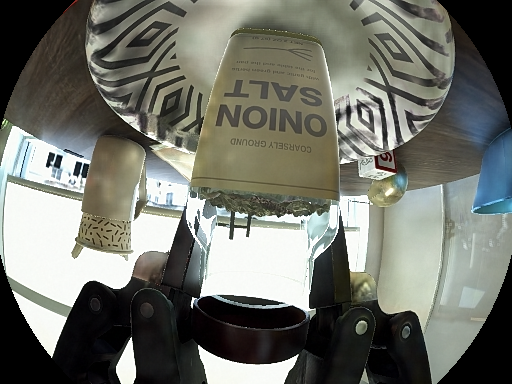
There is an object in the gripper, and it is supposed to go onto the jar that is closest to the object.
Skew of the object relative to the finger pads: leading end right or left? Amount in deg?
right, 2°

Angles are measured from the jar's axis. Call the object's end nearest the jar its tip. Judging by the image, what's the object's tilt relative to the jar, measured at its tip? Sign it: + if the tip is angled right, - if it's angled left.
2°

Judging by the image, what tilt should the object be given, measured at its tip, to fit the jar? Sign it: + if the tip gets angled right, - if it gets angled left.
-2°

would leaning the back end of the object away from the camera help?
yes

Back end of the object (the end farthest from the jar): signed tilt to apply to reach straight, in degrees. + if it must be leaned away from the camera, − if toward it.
10°

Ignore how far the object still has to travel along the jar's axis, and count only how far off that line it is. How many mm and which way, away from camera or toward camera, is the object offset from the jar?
3.0 mm away from the camera.

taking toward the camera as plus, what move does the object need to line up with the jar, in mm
+3.0 mm

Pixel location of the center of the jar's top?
[254, 284]

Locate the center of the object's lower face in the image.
[251, 308]

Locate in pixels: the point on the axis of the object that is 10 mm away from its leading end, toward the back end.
[248, 330]

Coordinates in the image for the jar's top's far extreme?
[256, 271]

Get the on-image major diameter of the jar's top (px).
111 px

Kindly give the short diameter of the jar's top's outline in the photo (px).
36 px

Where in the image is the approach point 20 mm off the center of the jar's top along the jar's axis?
[249, 330]

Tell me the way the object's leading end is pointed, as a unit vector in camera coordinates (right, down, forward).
[0.13, -0.93, 0.34]

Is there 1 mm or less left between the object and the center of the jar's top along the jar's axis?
no

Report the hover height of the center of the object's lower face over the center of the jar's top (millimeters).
11.1 mm

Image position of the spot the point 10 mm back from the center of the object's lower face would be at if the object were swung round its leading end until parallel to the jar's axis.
[249, 329]

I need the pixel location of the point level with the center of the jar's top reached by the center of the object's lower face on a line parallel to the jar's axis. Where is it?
[254, 282]
